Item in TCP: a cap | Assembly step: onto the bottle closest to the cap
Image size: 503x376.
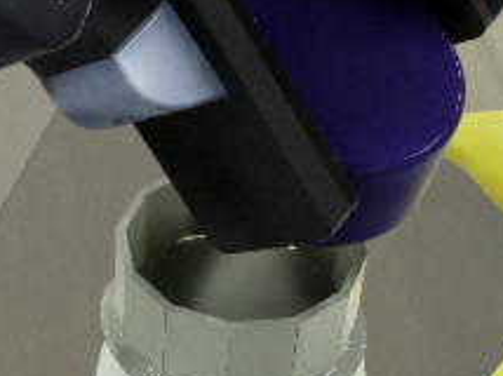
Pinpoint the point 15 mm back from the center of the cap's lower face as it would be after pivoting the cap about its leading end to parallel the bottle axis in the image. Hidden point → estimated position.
[298, 56]
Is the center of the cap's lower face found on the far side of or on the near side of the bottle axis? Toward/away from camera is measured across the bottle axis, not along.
Far side
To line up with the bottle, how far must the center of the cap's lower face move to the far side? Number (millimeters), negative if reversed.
-14.1
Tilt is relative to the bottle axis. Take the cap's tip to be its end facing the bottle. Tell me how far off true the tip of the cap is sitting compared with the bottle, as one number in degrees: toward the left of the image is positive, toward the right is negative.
11°
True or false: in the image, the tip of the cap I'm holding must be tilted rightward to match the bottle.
True
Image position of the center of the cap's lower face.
[288, 137]
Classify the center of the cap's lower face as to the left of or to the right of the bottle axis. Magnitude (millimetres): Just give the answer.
Right, 5.4 mm
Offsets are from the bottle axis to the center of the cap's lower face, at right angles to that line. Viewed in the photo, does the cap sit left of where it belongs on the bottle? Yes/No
No
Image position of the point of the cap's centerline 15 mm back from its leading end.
[318, 70]
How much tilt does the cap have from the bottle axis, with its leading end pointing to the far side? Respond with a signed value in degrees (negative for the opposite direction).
10
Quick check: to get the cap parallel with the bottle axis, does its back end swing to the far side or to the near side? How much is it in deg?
Far side, 10 deg
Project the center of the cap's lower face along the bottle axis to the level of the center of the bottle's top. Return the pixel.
[283, 181]
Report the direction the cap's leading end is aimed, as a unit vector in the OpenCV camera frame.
[-0.07, 0.57, 0.82]
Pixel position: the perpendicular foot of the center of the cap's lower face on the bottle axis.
[244, 196]
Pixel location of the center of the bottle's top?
[240, 239]
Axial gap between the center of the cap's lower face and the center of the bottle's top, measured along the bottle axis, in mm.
8.7 mm
